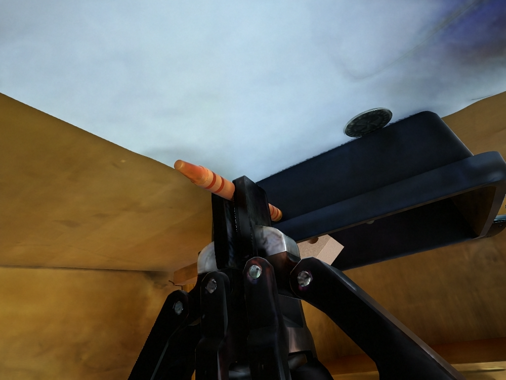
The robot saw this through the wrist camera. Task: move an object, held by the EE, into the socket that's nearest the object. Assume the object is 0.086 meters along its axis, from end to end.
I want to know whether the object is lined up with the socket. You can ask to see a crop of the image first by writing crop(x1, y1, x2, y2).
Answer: crop(250, 180, 350, 280)
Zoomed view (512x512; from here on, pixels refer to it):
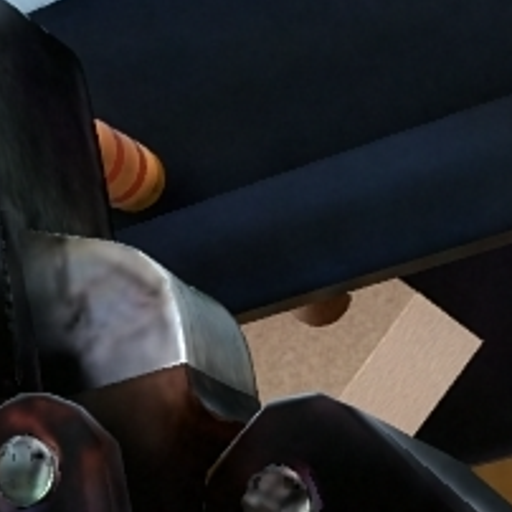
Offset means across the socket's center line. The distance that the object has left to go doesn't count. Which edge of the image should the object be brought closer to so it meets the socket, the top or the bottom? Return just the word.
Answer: bottom
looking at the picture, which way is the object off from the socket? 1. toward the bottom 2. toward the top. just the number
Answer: 2
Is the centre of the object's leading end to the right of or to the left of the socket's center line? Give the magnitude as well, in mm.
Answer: 1.5 mm left
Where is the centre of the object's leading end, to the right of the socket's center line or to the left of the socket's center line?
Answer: left
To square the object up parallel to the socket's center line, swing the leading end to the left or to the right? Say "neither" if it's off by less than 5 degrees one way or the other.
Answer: neither
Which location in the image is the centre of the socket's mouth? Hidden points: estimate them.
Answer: [317, 292]
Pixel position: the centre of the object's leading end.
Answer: [135, 180]
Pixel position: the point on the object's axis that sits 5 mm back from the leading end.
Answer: [117, 171]
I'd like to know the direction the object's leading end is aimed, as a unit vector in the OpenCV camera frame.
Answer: [0.47, 0.28, 0.83]
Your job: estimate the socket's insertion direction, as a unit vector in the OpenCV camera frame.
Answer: [0.46, 0.31, 0.83]
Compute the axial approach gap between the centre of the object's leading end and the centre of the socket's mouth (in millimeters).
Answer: 65.3
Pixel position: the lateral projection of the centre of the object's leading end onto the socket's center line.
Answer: [148, 186]
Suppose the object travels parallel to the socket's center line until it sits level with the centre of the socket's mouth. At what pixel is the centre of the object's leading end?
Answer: [307, 287]
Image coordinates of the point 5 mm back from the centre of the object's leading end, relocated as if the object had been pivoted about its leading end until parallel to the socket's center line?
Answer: [118, 169]
